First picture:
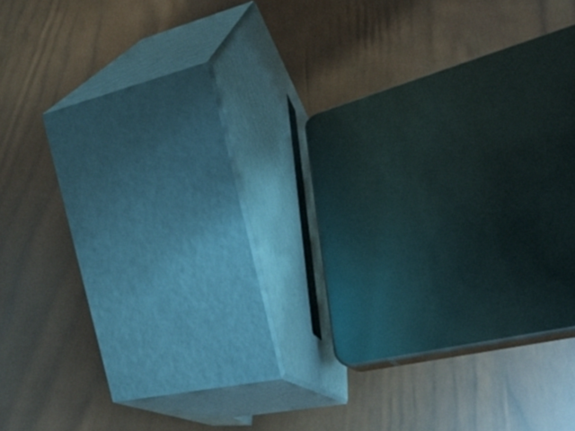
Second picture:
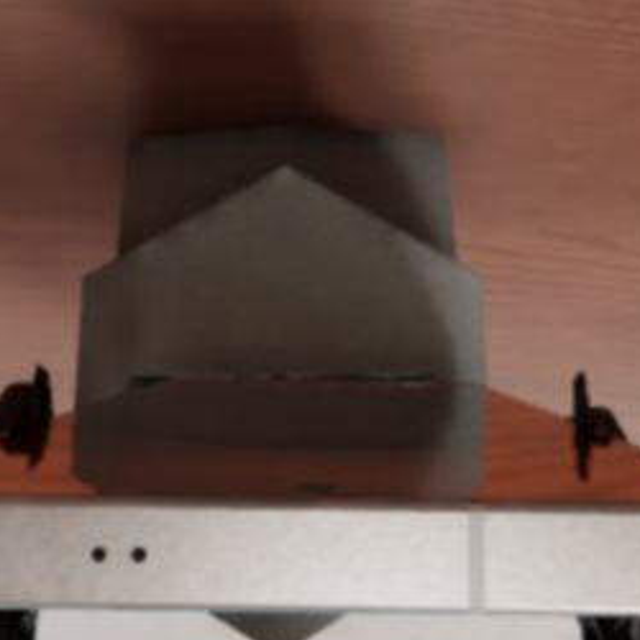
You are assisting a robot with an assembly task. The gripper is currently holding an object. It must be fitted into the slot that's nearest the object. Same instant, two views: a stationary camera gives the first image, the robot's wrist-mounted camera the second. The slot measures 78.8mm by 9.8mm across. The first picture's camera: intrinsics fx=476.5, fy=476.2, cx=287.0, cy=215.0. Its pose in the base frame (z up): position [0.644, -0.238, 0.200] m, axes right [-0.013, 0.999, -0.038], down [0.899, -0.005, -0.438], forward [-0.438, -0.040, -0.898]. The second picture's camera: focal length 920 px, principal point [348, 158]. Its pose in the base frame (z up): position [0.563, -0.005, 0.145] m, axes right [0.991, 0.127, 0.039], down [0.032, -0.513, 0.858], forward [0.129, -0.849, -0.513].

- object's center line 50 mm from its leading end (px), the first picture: [508, 182]
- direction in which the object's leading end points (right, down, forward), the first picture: [-0.92, 0.26, 0.31]
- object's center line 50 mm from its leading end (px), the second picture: [321, 415]
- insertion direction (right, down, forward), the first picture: [-0.95, 0.21, 0.24]
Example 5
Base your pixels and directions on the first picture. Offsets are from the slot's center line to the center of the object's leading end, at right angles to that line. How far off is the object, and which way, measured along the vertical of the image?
9 mm toward the bottom
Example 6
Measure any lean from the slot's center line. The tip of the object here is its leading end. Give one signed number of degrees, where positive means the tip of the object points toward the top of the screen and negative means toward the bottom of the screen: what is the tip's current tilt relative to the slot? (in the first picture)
-3
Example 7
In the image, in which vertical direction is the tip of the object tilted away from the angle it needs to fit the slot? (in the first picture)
Down
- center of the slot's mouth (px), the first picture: [302, 204]
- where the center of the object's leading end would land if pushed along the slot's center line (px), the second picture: [322, 396]
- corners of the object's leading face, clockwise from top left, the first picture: [303, 120], [312, 135], [344, 369], [333, 363]
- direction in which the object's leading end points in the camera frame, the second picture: [-0.02, 0.18, 0.98]
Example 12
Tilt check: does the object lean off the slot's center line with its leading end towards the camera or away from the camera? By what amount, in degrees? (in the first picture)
away, 4 degrees
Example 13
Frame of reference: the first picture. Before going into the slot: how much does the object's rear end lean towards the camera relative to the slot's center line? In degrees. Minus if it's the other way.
4
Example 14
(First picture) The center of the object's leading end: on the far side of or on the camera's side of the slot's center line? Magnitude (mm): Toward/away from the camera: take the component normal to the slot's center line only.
camera's side, 5 mm
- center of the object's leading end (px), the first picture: [321, 231]
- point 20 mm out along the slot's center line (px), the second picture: [279, 393]
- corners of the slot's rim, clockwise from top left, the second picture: [129, 376], [434, 374], [435, 413], [127, 415]
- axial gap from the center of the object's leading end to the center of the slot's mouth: 5 mm
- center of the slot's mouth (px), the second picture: [282, 394]
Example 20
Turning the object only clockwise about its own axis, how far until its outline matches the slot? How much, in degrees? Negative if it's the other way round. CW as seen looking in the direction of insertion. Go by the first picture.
-1
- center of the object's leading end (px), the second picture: [322, 396]
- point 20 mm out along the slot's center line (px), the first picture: [369, 189]
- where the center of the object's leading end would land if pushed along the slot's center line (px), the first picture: [305, 234]
